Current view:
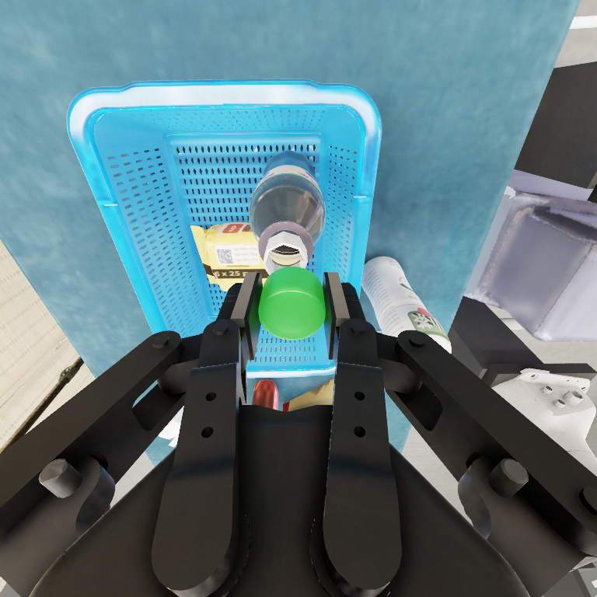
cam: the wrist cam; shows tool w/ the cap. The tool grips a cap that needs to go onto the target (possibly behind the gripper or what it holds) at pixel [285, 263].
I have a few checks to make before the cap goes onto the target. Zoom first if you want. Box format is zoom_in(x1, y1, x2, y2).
zoom_in(230, 220, 350, 340)
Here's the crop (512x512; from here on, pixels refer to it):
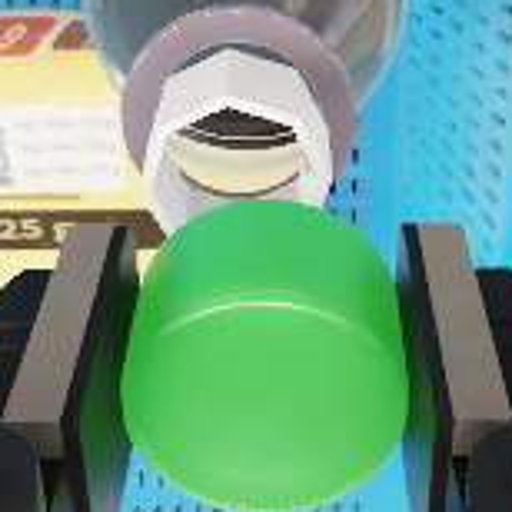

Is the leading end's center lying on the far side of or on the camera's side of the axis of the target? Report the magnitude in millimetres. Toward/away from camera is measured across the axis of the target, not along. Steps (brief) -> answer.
Leading end at (268, 314), target at (235, 186)
Gap along the axis ≈ 22.1 mm
Pushed straight on, it lands at (268, 222)
Its miss has a component of 35.0 px away from the camera
Scale that way ≈ 6.7 px/mm
Offset = 35.0 / 6.7 = 5.2 mm
So: 5.2 mm to the far side

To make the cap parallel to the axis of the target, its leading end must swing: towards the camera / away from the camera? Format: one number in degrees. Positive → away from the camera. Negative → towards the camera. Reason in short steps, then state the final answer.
If it were straight, the cap would be seen about 34° from end-on
It's seen about 34° from end-on
Its tail end leans 34 - 34 = 0°
So: 0

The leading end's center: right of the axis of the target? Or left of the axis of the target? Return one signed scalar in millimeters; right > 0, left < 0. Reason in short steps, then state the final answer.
Leading end at (268, 314), target at (235, 186)
Gap along the axis ≈ 22.1 mm
Pushed straight on, it lands at (268, 222)
Its miss has a component of 34.5 px right
Scale that way ≈ 7.57 px/mm
Offset = 34.5 / 7.57 = 4.6 mm
So: 4.6

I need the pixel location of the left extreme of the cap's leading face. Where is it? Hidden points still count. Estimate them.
(138, 308)

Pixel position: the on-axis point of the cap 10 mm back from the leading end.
(266, 363)

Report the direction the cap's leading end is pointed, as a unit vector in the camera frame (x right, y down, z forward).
[0.01, -0.57, 0.82]

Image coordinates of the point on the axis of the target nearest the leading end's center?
(230, 275)
